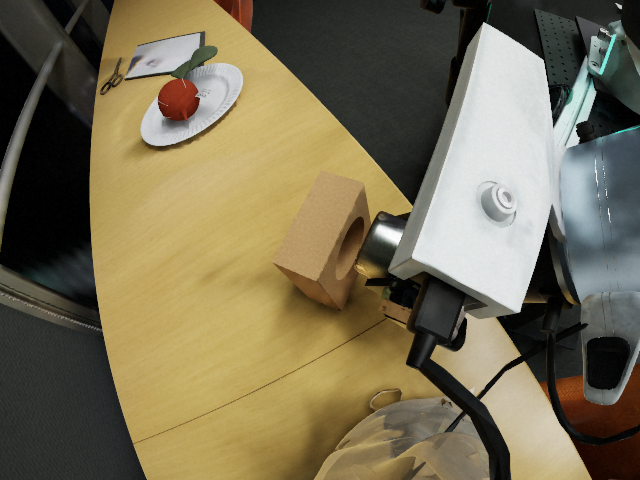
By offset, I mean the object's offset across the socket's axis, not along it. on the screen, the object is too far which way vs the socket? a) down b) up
b
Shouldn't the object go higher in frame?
No
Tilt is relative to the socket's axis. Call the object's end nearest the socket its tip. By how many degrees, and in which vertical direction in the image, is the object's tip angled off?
5° up
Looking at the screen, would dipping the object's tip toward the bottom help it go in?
Yes
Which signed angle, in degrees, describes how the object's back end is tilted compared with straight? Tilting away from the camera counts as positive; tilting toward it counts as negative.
+10°
